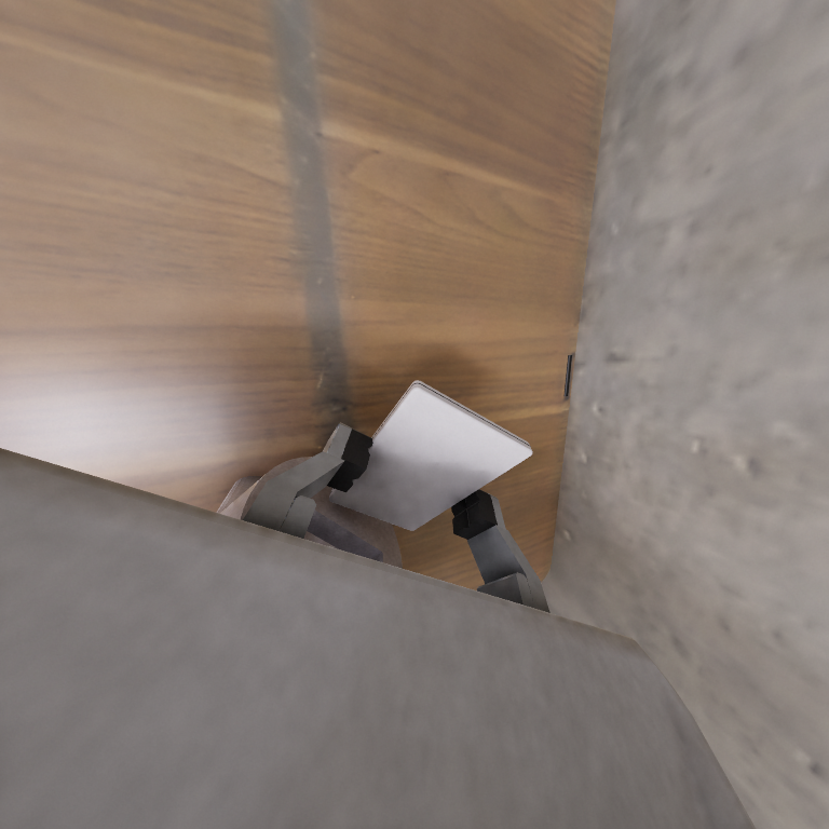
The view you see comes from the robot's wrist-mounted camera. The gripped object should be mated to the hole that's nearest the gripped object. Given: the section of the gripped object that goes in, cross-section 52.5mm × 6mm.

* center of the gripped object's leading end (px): [372, 512]
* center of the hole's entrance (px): [341, 537]
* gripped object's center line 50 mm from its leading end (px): [427, 465]
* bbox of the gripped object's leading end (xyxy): [327, 491, 410, 532]
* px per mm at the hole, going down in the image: 2.2
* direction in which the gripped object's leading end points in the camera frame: [-0.57, 0.63, 0.53]
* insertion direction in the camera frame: [-0.77, 0.59, 0.25]
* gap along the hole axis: 9.1 mm
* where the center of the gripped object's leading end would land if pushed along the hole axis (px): [360, 520]
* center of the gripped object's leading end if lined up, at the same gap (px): [354, 528]
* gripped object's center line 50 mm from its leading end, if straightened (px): [446, 462]
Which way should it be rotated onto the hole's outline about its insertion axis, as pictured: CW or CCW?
CW
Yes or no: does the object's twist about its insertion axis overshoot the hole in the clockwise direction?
No
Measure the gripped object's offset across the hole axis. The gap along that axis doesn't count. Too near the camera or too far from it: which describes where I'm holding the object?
Too far from it.
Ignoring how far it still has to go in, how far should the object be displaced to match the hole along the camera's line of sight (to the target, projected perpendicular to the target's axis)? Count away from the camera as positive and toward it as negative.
-18.3 mm
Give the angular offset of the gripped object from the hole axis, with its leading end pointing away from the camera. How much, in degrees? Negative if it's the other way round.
20
